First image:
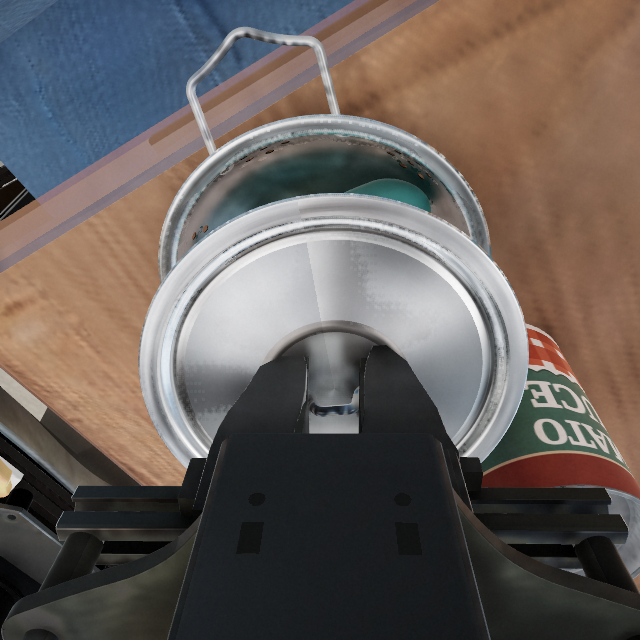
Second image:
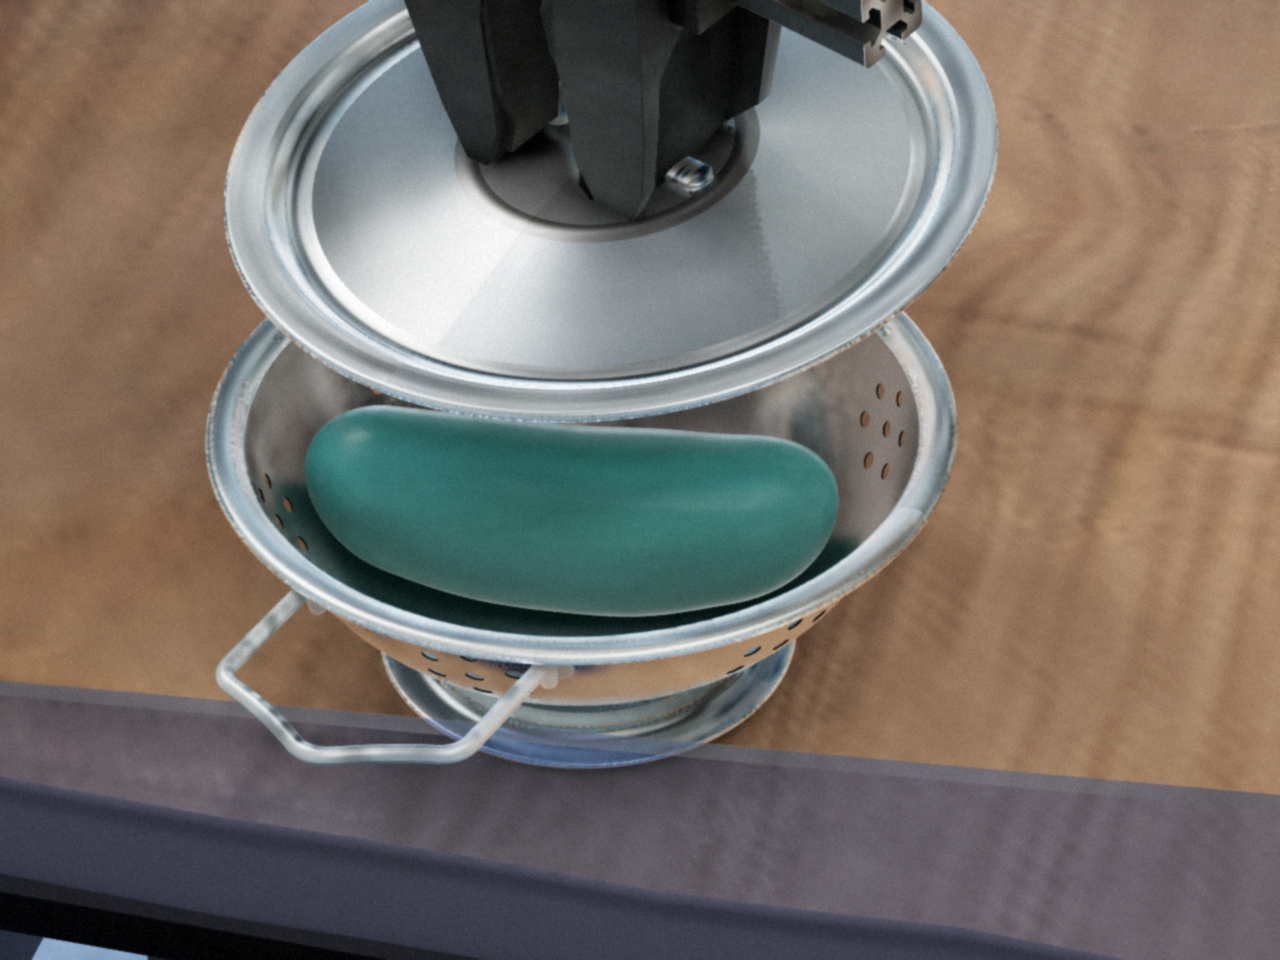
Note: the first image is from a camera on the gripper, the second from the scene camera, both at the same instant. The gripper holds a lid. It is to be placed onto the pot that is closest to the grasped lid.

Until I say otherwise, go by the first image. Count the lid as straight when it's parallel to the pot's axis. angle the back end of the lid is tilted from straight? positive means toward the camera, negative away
+8°

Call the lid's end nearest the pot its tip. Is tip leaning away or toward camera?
away

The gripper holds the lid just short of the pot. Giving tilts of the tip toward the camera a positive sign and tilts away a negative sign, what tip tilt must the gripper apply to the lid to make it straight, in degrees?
+8°

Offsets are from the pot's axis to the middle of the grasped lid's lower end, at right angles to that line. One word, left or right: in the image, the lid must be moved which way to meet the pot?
left

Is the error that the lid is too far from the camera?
Yes

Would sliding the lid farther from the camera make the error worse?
Yes
